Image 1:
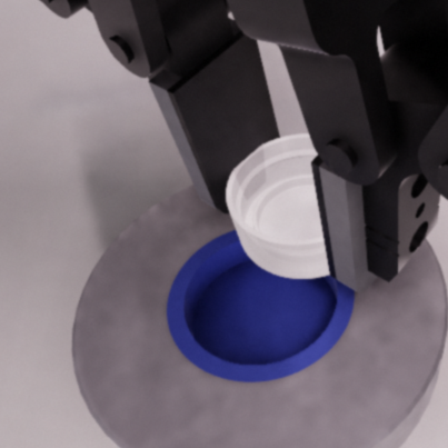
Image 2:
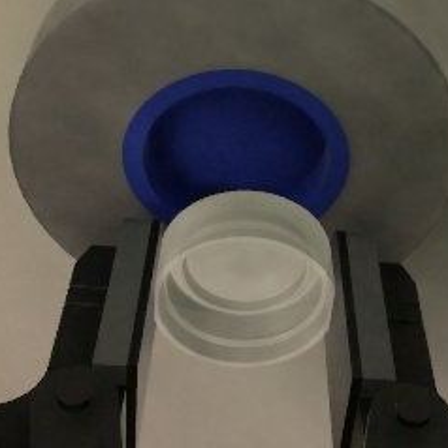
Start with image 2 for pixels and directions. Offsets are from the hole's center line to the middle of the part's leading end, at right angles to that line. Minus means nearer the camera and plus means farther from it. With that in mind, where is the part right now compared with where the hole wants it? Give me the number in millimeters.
+20 mm

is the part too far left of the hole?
no

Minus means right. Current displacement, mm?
-3 mm

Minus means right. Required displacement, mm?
3 mm
